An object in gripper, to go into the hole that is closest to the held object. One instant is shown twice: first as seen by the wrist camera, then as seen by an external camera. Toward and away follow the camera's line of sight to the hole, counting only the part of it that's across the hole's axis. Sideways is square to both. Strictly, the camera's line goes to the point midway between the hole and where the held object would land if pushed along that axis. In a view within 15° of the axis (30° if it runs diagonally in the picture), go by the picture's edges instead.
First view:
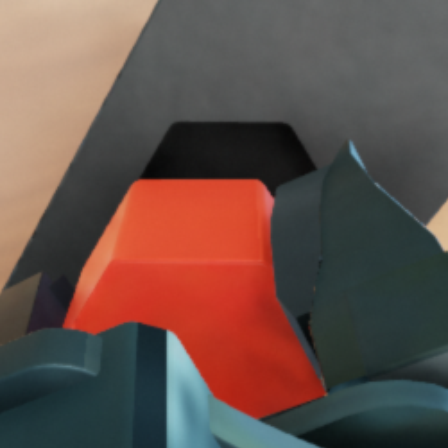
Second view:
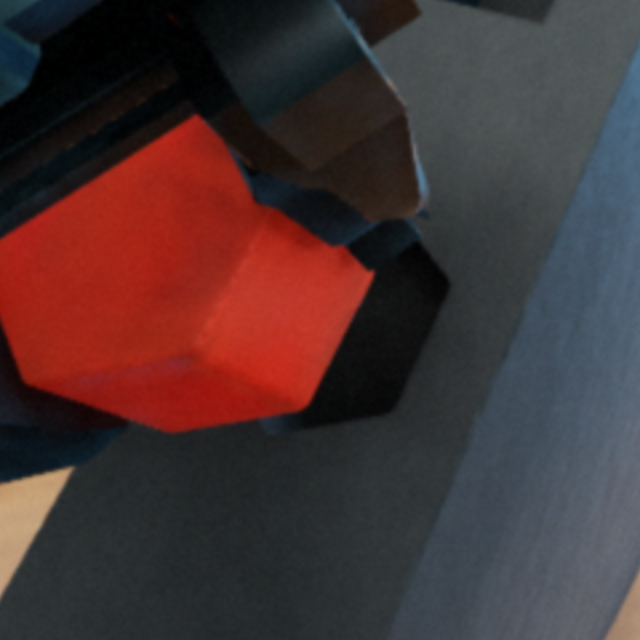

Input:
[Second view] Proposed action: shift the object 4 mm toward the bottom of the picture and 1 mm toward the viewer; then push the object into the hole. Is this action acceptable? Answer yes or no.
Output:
No. That move goes the wrong way. Swing the object's back end 3 deg away from the viewer, pivoting on its leading end. Shift the object 4 mm toward the top of the picture and 1 mm toward the viewer. Then push it straight in.
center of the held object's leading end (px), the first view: (199, 274)
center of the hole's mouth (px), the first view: (230, 214)
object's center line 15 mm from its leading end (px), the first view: (195, 325)
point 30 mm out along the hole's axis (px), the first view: (215, 299)
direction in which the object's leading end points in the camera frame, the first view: [0.11, -0.46, 0.88]
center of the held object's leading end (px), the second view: (244, 296)
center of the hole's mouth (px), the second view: (330, 309)
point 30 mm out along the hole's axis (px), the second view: (214, 236)
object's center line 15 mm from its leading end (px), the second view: (182, 257)
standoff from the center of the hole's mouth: 17 mm
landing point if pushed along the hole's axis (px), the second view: (308, 333)
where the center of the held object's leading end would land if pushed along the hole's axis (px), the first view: (209, 229)

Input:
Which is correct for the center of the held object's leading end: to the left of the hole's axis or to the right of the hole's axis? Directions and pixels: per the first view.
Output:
left

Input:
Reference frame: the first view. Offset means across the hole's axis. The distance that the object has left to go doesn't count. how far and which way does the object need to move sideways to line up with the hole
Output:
3 mm right
